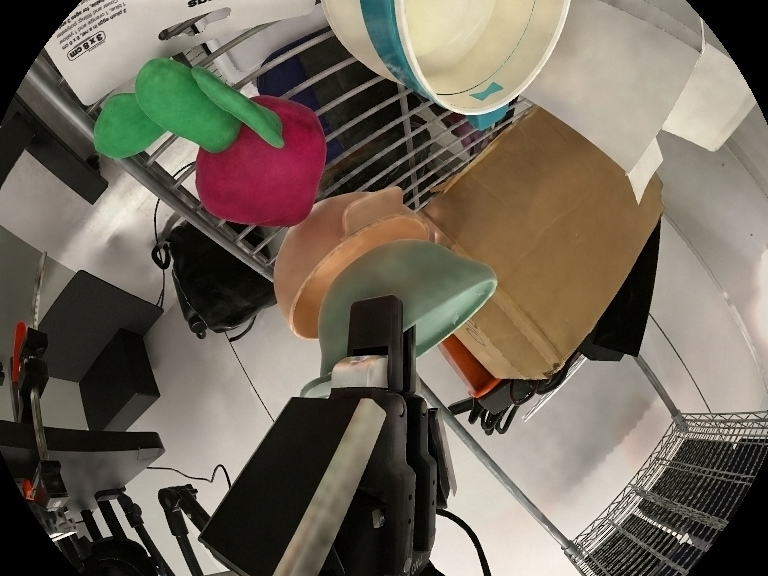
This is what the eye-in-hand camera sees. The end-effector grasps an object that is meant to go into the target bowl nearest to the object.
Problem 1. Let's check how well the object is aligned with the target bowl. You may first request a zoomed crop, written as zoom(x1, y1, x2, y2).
zoom(230, 120, 470, 360)
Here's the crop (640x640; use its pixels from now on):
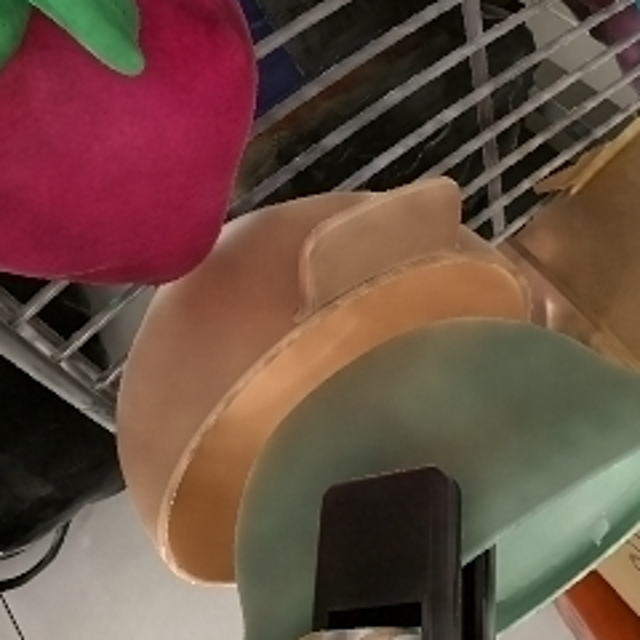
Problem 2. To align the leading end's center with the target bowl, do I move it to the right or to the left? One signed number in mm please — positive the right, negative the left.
-5.9
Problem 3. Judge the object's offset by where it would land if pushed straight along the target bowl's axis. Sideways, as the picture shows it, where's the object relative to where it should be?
Too far right
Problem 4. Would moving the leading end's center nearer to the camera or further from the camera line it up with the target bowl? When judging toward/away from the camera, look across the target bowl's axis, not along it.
further
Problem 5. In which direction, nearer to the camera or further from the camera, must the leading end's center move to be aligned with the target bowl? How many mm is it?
11.2 mm further
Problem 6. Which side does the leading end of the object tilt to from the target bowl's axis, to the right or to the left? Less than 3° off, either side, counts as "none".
right
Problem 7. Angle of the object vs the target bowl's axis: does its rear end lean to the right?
no
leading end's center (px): [384, 429]
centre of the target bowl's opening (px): [362, 438]
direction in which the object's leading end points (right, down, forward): [-0.54, -0.76, 0.36]
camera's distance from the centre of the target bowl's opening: 20.1 cm
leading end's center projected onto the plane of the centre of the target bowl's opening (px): [368, 410]
